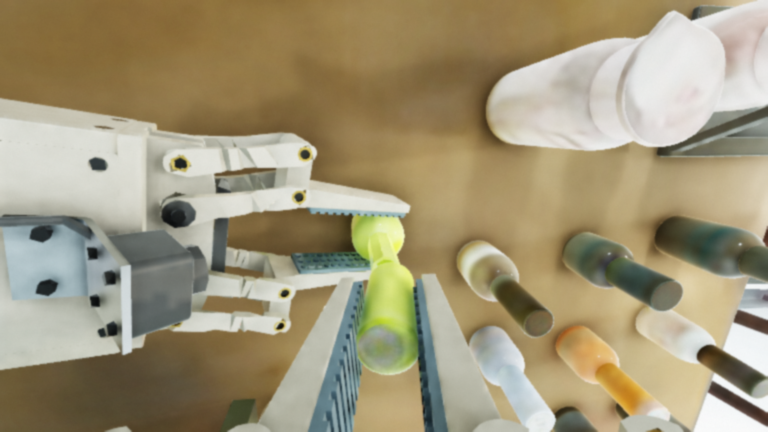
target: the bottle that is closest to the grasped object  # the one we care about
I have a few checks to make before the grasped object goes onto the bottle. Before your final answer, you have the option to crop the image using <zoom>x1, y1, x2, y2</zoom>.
<zoom>320, 230, 470, 380</zoom>
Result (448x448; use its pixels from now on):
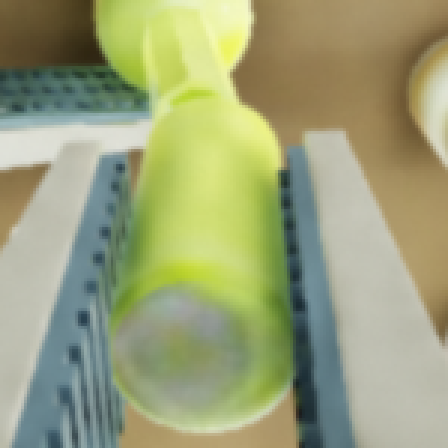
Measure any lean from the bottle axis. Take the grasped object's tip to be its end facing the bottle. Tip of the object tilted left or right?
Right
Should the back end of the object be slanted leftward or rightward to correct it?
It should be slanted rightward.
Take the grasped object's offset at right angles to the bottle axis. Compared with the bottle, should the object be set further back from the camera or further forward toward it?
Further back
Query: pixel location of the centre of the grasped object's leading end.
(212, 156)
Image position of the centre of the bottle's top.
(197, 118)
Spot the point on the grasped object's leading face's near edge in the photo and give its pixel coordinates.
(196, 95)
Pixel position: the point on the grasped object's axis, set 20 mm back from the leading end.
(207, 247)
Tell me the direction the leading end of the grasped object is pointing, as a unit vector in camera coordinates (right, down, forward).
[0.05, -0.27, 0.96]
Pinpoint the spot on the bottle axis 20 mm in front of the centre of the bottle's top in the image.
(215, 188)
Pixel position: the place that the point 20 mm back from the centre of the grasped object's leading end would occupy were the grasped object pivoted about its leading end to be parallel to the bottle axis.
(236, 246)
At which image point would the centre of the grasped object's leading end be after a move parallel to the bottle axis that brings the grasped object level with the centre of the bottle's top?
(196, 97)
